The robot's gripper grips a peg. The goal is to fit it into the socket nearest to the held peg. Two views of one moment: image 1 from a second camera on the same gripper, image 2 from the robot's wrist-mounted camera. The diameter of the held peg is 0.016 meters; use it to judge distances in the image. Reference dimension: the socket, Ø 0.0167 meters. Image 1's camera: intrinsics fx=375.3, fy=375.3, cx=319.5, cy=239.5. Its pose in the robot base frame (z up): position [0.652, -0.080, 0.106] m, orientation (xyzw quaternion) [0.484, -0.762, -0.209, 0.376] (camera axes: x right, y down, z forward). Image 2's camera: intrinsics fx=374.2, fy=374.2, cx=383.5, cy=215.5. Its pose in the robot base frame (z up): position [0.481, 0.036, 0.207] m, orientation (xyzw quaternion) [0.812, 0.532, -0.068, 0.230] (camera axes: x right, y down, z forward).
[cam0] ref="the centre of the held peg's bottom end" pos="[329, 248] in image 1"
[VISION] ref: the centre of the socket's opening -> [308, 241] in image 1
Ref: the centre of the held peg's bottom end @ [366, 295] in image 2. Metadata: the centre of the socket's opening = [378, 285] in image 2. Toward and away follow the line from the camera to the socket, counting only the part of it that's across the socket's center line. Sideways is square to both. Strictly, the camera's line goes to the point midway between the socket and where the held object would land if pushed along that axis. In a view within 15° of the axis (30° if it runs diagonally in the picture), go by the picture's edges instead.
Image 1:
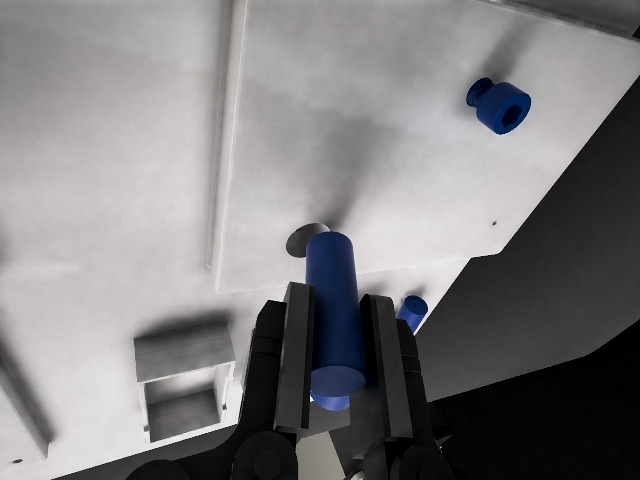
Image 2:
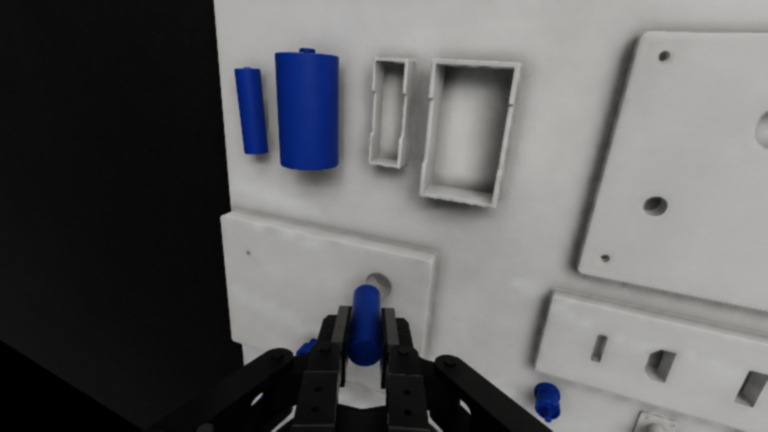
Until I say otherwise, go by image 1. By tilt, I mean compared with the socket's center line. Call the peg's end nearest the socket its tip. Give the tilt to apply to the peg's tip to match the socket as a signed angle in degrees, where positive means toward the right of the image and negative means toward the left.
-18°

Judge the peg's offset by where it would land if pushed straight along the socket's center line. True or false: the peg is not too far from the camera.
True

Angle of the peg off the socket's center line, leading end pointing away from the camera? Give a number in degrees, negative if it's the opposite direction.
14

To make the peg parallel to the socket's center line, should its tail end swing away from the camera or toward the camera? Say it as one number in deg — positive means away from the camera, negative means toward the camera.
14

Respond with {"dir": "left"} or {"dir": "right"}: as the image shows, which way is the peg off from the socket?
{"dir": "right"}

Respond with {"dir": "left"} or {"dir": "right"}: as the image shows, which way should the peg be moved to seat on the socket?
{"dir": "left"}
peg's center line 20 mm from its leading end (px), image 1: [331, 292]
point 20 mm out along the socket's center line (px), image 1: [330, 283]
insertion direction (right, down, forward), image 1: [-0.37, -0.68, 0.63]
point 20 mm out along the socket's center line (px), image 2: [365, 302]
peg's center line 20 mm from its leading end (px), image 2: [366, 316]
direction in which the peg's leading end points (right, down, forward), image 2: [-0.03, -0.36, 0.93]
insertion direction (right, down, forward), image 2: [0.36, -0.30, 0.89]
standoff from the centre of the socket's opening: 8.0 mm
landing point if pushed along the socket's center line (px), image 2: [371, 289]
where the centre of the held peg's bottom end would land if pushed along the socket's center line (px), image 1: [321, 232]
